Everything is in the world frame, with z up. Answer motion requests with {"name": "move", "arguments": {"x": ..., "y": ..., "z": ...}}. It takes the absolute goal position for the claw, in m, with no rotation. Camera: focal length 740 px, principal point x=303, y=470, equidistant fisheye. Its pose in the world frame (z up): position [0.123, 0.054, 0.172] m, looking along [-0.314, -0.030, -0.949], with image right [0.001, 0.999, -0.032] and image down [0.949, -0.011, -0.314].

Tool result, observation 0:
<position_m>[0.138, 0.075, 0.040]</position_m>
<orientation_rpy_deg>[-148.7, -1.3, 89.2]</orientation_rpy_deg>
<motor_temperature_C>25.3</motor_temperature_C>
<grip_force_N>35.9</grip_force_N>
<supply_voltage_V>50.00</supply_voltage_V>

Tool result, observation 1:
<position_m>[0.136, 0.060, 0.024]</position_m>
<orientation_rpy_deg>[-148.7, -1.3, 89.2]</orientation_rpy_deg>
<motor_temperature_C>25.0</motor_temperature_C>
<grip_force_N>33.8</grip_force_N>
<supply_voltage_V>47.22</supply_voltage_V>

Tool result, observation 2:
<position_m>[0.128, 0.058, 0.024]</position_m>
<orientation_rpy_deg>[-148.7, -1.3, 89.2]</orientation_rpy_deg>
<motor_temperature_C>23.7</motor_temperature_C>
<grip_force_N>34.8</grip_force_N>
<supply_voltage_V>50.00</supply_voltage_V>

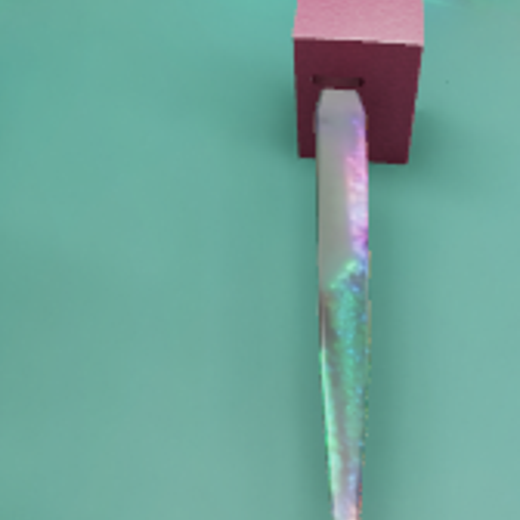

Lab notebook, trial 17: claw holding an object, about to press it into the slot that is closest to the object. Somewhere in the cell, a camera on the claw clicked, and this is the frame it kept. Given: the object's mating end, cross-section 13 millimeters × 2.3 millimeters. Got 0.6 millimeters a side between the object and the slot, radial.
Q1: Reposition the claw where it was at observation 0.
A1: {"name": "move", "arguments": {"x": 0.138, "y": 0.075, "z": 0.040}}
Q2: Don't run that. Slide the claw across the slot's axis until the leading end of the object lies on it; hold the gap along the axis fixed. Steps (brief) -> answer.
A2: Now at [0.128, 0.058, 0.024]
Move by [0.000, -0.001, -0.002]
x: 0.128 + 0.000 = 0.128
y: 0.058 - 0.001 = 0.057
z: 0.024 - 0.002 = 0.022
Answer: {"name": "move", "arguments": {"x": 0.128, "y": 0.057, "z": 0.022}}
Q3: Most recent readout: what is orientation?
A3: [-148.7, -1.3, 89.2]
